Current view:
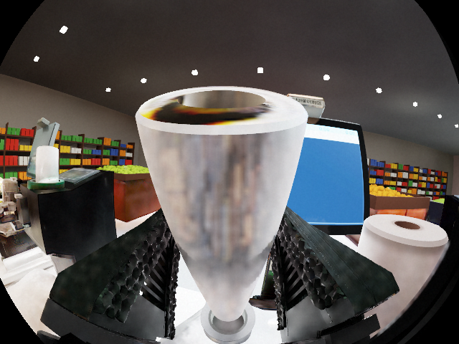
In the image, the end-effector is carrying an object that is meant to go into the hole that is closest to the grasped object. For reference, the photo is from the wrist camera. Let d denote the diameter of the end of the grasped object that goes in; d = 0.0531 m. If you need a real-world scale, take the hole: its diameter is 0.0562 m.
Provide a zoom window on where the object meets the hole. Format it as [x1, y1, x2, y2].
[150, 194, 300, 344]
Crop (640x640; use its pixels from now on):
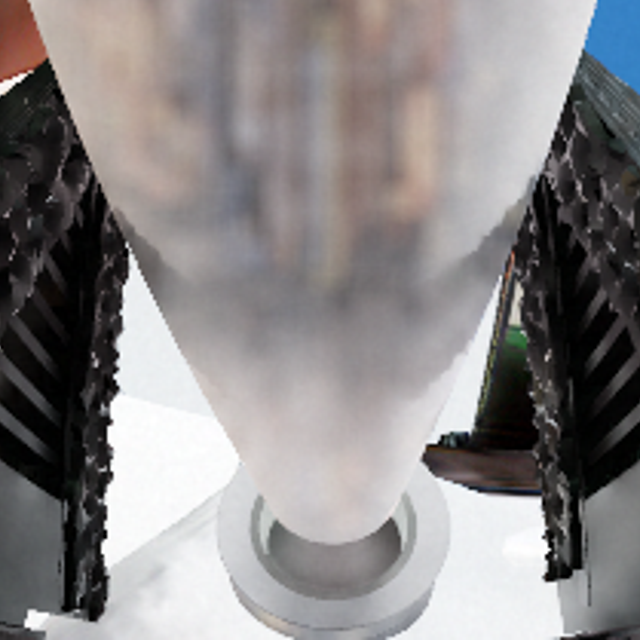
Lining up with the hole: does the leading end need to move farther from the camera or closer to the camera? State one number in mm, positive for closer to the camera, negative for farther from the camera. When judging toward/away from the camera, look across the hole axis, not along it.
+17.5
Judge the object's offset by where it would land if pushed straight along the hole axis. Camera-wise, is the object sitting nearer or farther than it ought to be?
farther
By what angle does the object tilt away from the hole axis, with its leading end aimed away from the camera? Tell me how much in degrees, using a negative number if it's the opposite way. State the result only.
+9
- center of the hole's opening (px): (333, 525)
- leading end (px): (332, 480)
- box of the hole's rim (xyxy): [259, 463, 407, 591]
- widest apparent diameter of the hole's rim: 148 px
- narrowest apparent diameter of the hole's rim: 128 px
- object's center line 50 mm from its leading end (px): (331, 456)
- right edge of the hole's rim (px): (408, 520)
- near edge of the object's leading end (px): (335, 544)
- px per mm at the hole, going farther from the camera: 2.3
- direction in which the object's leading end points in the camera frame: [0.00, 0.81, 0.58]
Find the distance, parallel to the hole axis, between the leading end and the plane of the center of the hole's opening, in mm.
Can't tell exactly from this far: roughly 0 to 19 mm. A closer look would help.
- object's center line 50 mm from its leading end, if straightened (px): (329, 434)
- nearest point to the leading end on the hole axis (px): (333, 521)
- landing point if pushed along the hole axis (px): (332, 486)
